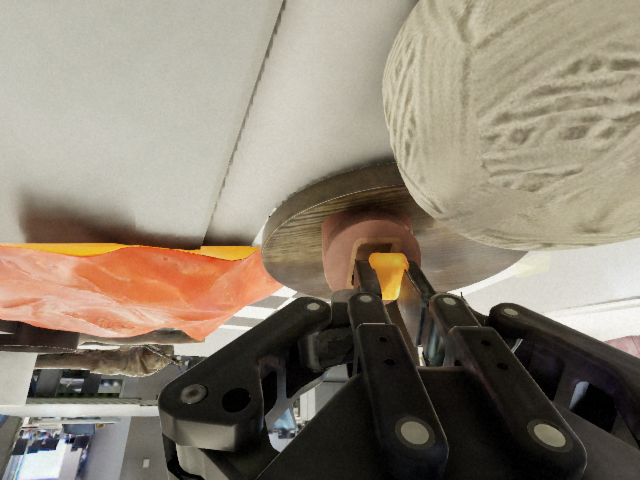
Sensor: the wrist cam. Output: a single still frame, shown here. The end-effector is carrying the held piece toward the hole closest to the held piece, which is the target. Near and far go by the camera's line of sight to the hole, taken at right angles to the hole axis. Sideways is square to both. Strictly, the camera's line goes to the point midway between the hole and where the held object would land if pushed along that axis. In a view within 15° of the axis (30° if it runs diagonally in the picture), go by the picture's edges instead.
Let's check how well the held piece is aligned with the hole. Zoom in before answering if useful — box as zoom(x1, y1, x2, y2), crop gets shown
zoom(310, 220, 430, 340)
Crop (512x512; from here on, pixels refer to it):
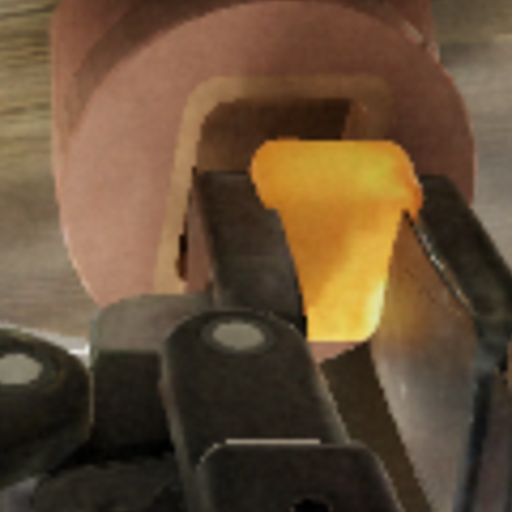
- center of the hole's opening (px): (270, 194)
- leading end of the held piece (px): (311, 207)
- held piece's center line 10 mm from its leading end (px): (323, 266)
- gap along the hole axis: 3.6 mm
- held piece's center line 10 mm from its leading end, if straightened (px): (332, 252)
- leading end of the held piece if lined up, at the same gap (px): (277, 209)
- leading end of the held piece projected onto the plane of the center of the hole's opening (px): (304, 192)
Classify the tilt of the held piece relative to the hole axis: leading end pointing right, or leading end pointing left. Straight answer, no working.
right
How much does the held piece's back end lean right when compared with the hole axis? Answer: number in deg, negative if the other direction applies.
-8.6
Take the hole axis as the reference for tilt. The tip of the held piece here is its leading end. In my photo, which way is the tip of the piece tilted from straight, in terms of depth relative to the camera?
Toward the camera
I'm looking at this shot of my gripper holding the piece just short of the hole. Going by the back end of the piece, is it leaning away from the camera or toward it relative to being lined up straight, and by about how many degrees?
Away from the camera, 7.9°
